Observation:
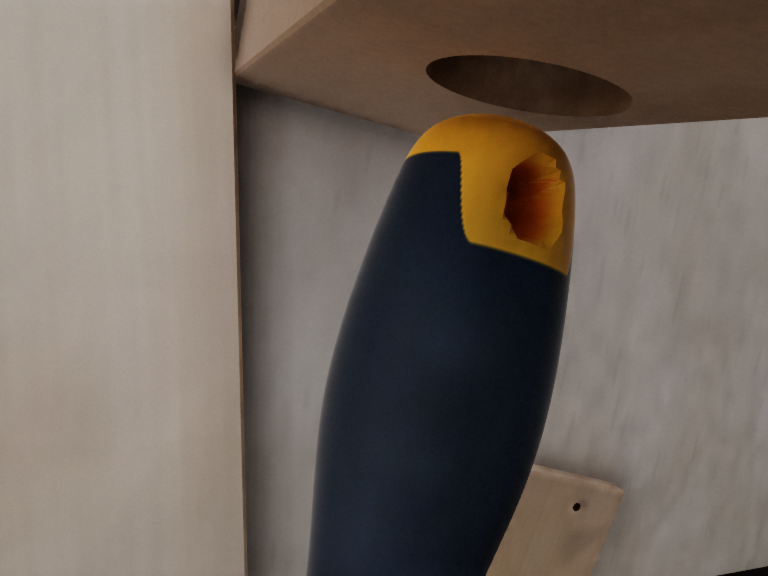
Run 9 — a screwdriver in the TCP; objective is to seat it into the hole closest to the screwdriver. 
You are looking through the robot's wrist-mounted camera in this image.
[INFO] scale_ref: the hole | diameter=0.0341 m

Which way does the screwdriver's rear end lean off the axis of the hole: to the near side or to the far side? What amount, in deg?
11° to the near side
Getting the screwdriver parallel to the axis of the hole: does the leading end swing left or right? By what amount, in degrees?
1° left
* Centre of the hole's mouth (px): (525, 89)
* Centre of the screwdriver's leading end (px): (500, 126)
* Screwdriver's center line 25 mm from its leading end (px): (464, 273)
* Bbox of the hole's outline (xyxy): [425, 55, 633, 116]
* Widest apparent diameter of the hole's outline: 210 px
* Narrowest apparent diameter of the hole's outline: 52 px
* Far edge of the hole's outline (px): (519, 110)
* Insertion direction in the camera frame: [0.21, -0.97, -0.12]
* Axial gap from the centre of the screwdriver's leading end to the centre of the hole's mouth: 6.7 mm
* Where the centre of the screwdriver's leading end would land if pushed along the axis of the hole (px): (510, 85)
